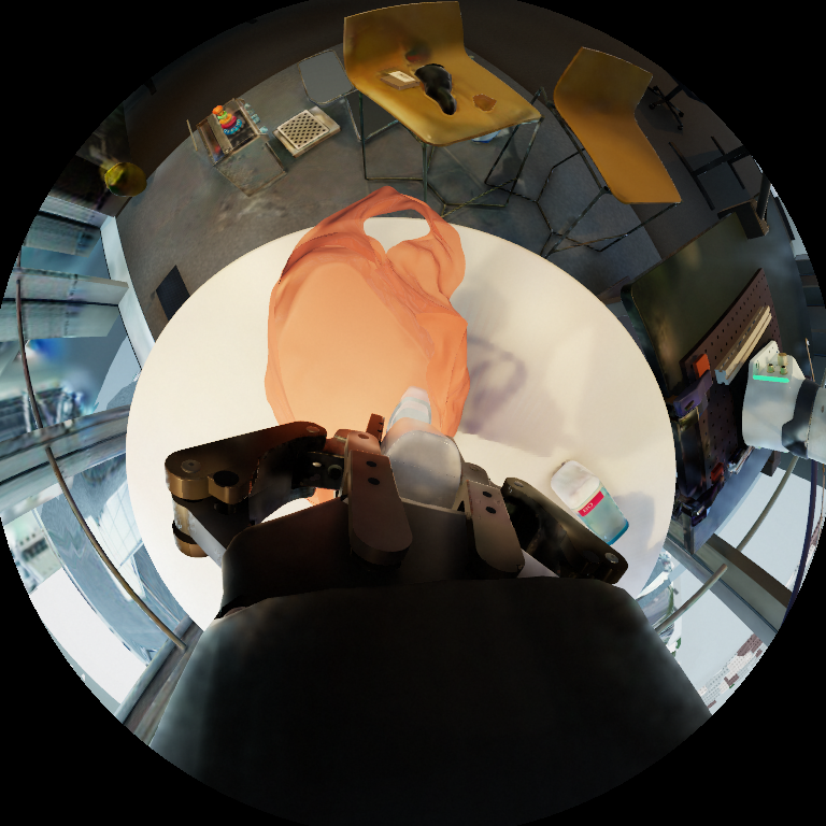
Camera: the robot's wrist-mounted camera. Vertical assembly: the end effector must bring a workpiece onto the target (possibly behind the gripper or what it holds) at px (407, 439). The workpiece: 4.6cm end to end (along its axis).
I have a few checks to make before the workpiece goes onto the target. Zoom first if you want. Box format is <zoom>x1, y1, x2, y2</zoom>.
<zoom>300, 390, 490, 580</zoom>
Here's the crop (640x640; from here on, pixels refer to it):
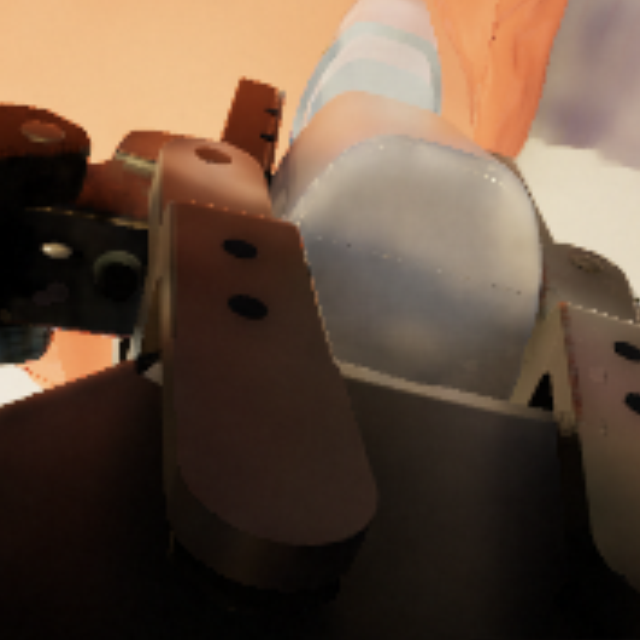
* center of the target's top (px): (359, 166)
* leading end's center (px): (353, 248)
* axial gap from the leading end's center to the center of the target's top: 40.2 mm
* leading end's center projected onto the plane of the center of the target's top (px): (363, 168)
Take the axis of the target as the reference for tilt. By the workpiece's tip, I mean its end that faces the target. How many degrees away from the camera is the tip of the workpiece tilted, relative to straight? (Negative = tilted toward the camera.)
8°
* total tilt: 10°
